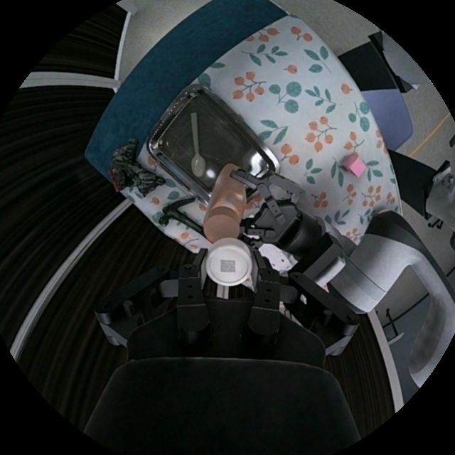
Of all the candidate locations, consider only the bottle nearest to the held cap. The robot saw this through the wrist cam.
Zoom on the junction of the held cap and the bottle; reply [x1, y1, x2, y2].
[170, 200, 280, 310]
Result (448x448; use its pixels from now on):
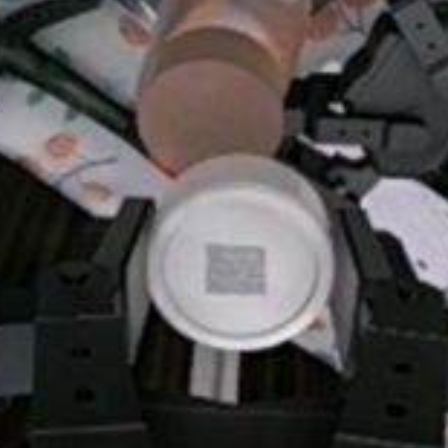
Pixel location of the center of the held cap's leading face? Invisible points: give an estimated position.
x=240, y=237
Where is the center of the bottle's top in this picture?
x=209, y=125
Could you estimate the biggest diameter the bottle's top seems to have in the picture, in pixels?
147 px
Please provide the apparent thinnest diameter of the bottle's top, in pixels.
119 px
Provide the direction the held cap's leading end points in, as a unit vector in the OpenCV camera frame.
[0.02, -0.26, 0.96]
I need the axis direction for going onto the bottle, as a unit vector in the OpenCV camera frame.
[0.05, -0.56, 0.83]
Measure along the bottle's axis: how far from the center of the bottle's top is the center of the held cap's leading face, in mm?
24.6 mm
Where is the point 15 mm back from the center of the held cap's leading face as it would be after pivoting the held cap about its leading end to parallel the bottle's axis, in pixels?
x=237, y=284
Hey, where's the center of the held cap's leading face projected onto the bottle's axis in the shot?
x=200, y=189
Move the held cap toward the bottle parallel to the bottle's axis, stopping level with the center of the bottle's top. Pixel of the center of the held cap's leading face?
x=244, y=171
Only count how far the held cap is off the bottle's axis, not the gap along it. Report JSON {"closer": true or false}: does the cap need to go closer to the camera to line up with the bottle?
{"closer": true}
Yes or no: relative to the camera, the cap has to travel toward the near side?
Yes
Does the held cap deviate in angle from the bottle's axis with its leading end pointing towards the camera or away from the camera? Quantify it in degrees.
away, 18.6 deg
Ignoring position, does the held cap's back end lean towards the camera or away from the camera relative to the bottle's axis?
towards
